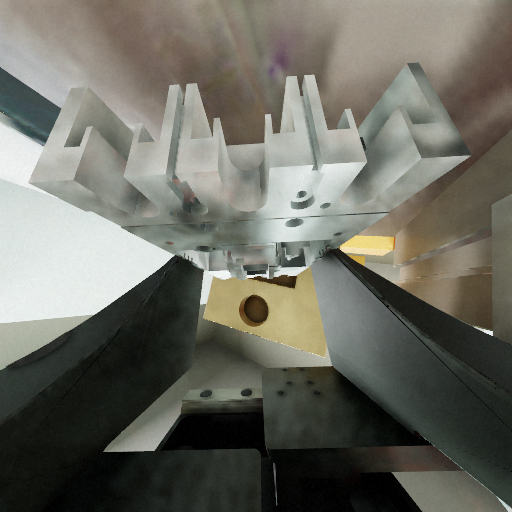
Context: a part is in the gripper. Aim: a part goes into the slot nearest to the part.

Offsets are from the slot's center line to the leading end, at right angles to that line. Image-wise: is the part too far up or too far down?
Too far up

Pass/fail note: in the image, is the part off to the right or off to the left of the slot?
Off to the left

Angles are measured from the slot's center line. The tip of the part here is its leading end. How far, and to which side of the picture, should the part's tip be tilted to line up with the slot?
13° to the right

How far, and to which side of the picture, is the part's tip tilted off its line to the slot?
13° to the left

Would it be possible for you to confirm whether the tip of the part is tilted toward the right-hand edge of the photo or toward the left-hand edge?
It is tilted toward the left-hand edge.

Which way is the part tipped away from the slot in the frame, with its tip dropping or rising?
dropping

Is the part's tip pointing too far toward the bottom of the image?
Yes

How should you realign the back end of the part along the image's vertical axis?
Tilt it down

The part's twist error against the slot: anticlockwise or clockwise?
The twist error is anticlockwise.
